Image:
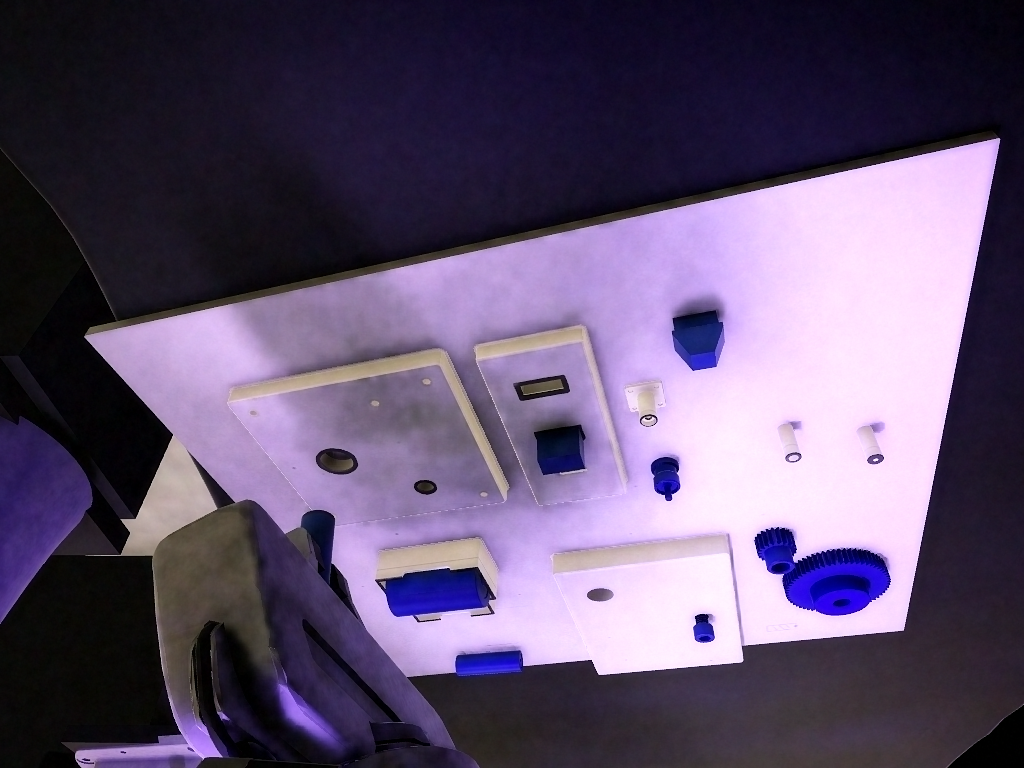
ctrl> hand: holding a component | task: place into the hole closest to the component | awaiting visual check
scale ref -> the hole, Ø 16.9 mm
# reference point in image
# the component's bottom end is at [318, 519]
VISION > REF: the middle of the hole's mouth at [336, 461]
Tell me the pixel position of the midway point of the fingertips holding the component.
[308, 556]

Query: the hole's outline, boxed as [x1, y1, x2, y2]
[320, 451, 353, 471]

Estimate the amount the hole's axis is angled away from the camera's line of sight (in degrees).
53°

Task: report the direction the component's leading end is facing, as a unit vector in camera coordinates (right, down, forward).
[-0.09, -0.68, 0.73]

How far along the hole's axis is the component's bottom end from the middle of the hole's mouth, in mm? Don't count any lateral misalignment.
34.9 mm

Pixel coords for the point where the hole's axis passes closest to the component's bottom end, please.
[323, 517]

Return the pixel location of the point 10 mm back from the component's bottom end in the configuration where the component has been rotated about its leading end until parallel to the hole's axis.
[314, 536]

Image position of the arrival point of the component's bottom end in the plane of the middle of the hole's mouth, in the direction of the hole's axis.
[332, 463]

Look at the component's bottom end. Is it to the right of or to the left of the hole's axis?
left

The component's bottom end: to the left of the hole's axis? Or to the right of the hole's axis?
left

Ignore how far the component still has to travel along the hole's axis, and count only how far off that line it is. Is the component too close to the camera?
No.

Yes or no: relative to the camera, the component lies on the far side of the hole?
Yes

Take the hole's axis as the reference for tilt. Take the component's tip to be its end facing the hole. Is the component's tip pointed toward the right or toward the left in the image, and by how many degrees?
Toward the left, 6°

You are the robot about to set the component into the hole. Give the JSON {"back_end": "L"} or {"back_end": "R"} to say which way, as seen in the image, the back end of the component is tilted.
{"back_end": "R"}

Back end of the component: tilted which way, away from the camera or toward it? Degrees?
Toward the camera, 5°
